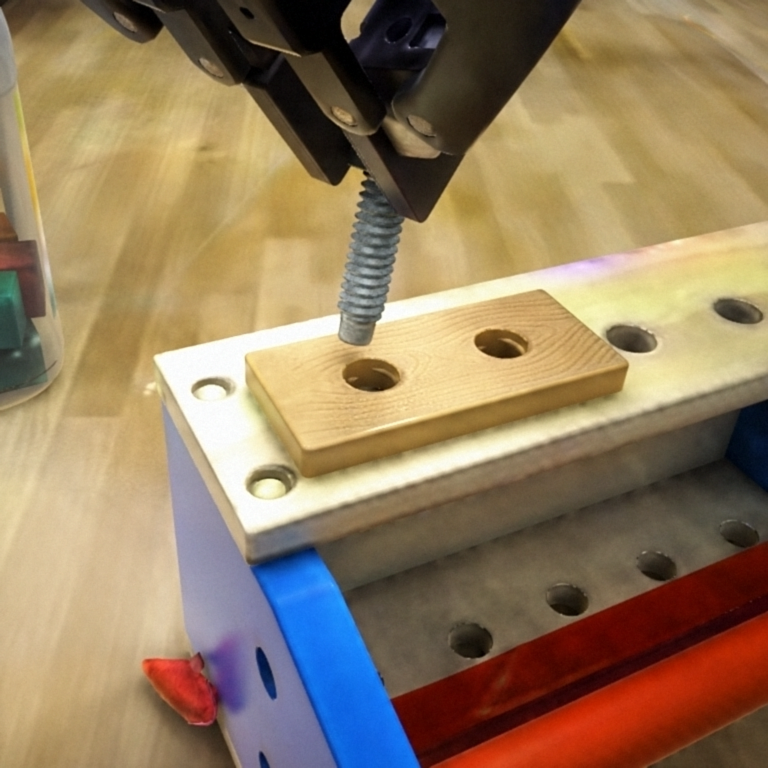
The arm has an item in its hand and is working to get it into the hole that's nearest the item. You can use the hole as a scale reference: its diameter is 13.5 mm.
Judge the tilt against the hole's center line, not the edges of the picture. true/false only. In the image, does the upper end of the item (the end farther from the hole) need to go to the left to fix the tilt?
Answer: true
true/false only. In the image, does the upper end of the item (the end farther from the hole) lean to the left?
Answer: false
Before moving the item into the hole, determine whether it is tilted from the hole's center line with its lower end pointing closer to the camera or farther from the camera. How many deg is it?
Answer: closer, 11.4 degrees
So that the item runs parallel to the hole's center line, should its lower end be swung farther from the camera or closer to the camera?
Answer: farther
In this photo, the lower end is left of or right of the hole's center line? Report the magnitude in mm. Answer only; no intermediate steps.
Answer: left, 5 mm
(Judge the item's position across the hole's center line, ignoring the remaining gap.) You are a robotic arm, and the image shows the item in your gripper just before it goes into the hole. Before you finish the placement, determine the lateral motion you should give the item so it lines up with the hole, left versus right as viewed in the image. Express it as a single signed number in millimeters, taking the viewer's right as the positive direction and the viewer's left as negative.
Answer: +5 mm
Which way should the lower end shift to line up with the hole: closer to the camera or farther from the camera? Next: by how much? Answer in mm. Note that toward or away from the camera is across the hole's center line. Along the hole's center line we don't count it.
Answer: closer, 7 mm
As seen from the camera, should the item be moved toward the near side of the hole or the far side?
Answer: near
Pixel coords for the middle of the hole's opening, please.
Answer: (371, 374)
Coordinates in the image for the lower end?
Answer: (354, 340)
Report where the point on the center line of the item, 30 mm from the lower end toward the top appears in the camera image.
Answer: (378, 220)
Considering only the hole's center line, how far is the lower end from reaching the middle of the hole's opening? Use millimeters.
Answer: 5 mm
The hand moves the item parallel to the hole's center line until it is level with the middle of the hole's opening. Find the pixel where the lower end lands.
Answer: (353, 356)
